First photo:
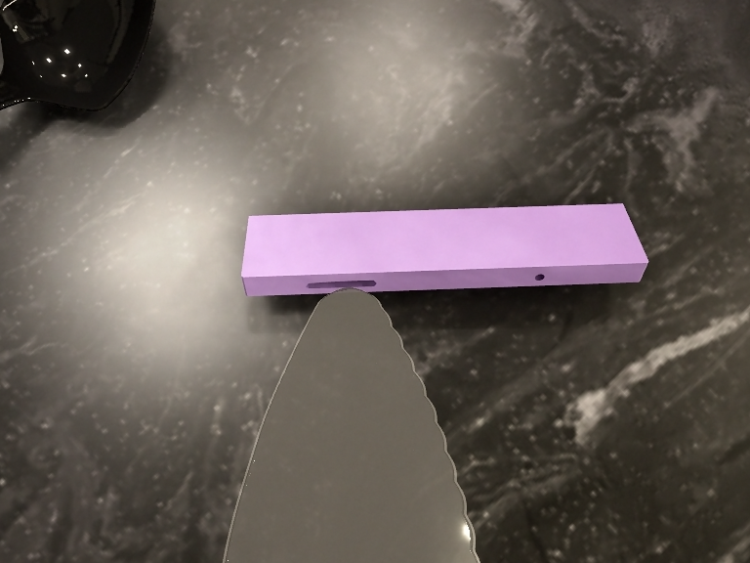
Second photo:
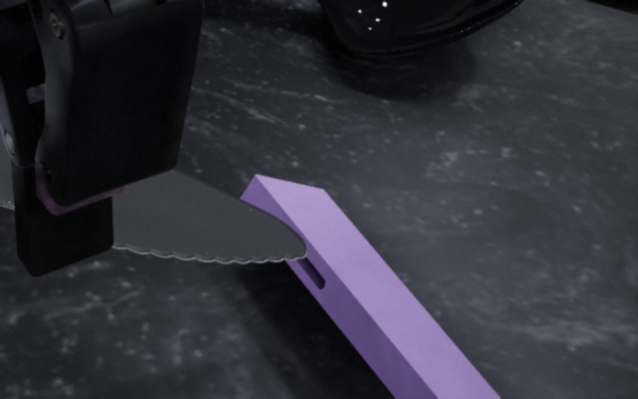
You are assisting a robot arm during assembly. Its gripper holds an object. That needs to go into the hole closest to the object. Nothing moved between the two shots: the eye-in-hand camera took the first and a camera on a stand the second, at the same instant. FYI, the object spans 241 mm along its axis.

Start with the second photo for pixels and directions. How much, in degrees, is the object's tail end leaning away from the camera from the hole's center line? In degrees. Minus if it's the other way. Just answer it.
1
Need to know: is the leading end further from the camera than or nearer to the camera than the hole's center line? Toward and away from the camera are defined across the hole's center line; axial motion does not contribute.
Nearer
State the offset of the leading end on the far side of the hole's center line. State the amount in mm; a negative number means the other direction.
-6.6
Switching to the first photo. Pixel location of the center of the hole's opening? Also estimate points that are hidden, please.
(341, 284)
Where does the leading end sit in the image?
(348, 286)
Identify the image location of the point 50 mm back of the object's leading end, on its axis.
(349, 425)
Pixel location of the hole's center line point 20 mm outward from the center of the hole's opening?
(341, 330)
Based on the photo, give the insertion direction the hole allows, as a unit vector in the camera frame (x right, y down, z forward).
[-0.04, -0.74, 0.67]
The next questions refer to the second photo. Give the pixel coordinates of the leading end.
(301, 238)
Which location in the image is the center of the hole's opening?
(302, 260)
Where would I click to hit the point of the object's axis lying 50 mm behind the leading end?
(170, 214)
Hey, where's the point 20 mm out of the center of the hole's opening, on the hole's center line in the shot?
(253, 251)
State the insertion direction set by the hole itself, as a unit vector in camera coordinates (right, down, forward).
[0.67, 0.14, 0.73]
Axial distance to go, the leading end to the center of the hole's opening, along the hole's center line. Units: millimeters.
8.7 mm
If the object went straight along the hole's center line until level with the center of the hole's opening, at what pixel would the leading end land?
(322, 242)
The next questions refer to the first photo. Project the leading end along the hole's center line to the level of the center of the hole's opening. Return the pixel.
(347, 267)
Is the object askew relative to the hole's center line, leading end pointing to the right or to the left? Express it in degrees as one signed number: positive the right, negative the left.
0
